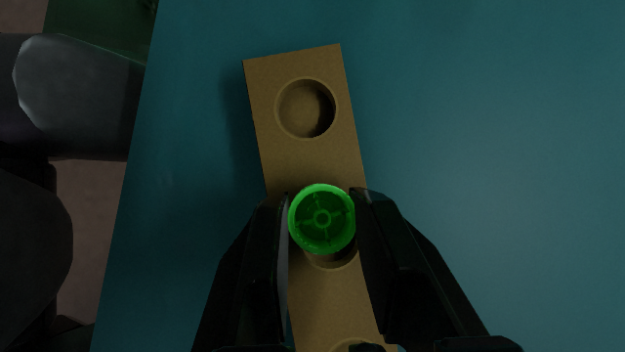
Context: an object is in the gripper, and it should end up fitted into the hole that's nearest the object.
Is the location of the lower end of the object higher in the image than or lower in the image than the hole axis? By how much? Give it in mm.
12 mm higher

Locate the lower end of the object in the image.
[320, 213]

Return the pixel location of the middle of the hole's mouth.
[330, 238]

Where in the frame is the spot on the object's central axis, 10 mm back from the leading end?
[321, 217]

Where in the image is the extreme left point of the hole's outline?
[300, 238]

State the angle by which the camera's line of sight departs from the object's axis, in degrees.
8

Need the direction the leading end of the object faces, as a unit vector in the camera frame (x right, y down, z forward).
[-0.03, 0.01, 1.00]

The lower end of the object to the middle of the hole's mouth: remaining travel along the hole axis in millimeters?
Hard to tell from nearly end-on: roughly 0 to 13 mm. A side view would settle it.

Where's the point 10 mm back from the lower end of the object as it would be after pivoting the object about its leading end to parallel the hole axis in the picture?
[321, 217]
